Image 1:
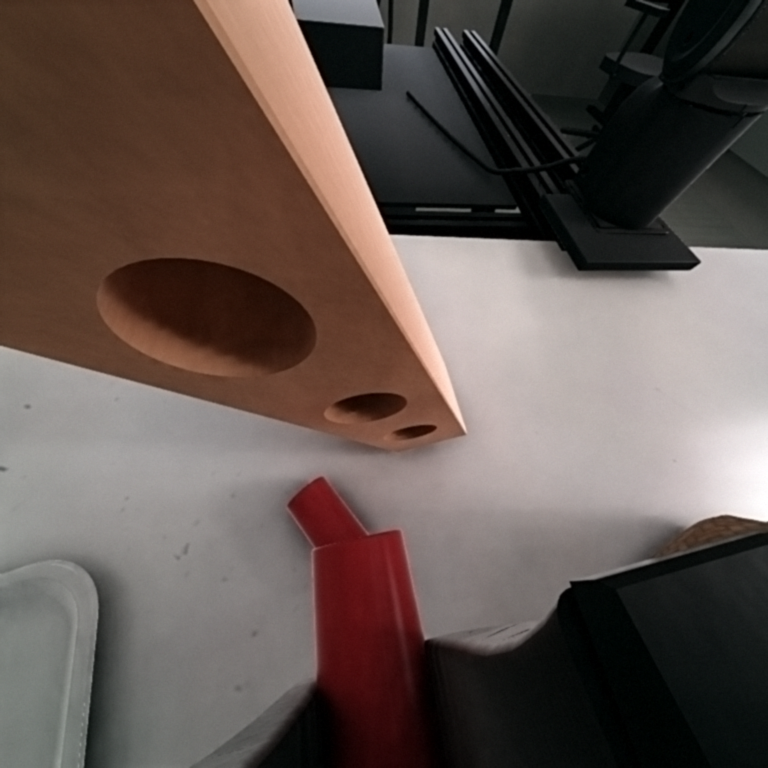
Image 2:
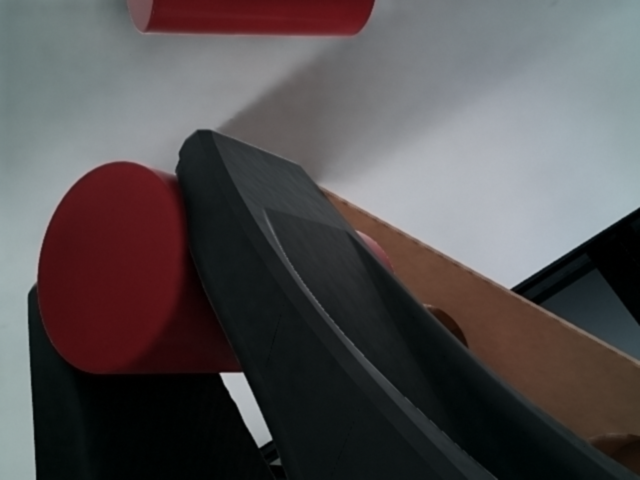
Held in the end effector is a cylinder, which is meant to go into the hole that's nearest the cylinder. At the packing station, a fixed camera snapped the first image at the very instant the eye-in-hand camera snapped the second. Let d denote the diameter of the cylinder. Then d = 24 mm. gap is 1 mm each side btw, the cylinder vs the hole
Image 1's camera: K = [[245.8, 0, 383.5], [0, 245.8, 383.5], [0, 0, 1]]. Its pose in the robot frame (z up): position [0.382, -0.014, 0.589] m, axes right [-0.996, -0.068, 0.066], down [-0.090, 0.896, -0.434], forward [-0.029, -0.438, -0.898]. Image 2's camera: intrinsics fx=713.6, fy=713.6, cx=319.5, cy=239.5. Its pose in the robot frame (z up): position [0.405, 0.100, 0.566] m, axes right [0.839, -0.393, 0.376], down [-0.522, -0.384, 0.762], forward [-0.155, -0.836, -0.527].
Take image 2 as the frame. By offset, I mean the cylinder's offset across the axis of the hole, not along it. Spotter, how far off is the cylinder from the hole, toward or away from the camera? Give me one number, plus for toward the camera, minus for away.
+2.0 mm
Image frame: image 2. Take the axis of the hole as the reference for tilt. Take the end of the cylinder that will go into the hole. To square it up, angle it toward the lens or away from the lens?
Toward the lens
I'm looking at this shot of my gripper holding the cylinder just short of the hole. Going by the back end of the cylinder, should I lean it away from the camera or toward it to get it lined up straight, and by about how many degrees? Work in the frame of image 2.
Away from the camera, 4.1°
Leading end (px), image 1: [358, 538]
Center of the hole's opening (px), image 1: [366, 410]
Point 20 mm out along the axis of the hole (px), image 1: [376, 476]
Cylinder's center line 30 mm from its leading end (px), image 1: [379, 708]
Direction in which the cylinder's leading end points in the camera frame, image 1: [-0.20, -0.83, 0.52]
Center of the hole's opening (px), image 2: [411, 365]
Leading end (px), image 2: [335, 298]
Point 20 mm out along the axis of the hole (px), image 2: [359, 353]
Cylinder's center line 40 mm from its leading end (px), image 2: [161, 273]
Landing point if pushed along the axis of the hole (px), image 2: [429, 329]
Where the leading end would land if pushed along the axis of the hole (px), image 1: [344, 417]
